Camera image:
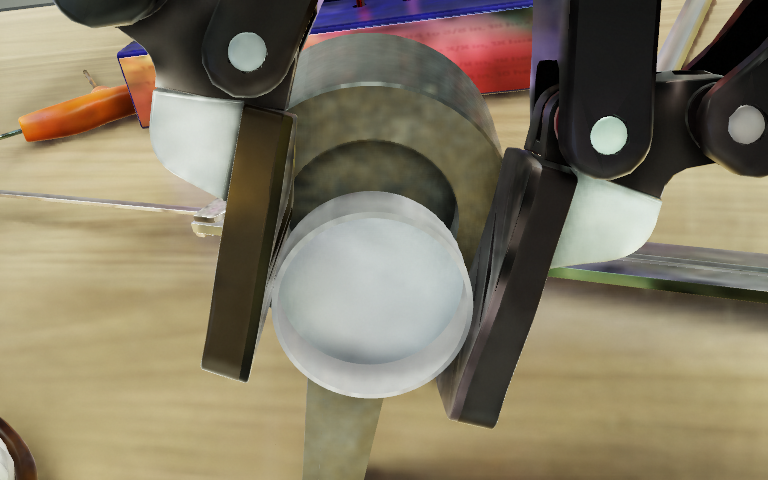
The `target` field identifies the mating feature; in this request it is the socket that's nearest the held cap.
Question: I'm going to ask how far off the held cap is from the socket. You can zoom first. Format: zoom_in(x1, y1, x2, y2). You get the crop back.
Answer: zoom_in(210, 10, 590, 390)
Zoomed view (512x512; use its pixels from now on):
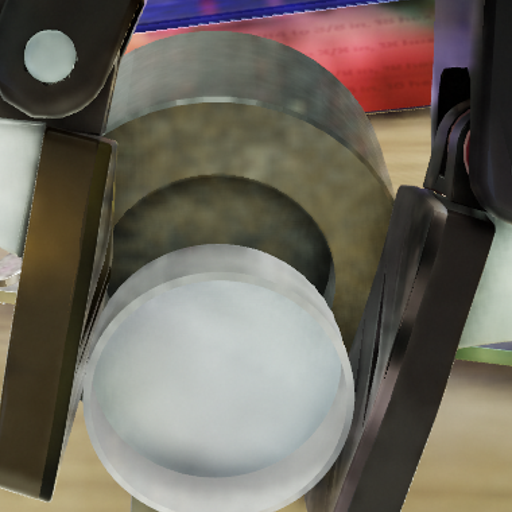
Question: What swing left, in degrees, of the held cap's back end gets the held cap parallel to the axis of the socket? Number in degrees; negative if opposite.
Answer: +1
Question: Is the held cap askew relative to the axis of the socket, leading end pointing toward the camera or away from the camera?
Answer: Away
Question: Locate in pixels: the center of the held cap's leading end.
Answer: [216, 361]
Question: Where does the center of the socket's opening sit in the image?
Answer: [216, 285]
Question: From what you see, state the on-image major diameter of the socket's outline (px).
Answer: 238
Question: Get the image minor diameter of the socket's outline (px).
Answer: 214
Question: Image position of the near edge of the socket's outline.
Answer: [214, 174]
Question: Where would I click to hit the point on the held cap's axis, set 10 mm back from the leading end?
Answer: [218, 396]
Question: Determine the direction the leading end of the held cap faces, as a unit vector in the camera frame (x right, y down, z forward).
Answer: [-0.04, -0.33, 0.94]
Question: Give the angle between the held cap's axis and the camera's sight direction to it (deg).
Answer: 21
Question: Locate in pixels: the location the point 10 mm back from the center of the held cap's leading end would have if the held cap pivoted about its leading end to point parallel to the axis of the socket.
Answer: [217, 407]
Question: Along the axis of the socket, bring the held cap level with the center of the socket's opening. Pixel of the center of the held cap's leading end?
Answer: [215, 287]
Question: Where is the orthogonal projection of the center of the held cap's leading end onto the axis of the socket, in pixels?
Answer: [217, 359]
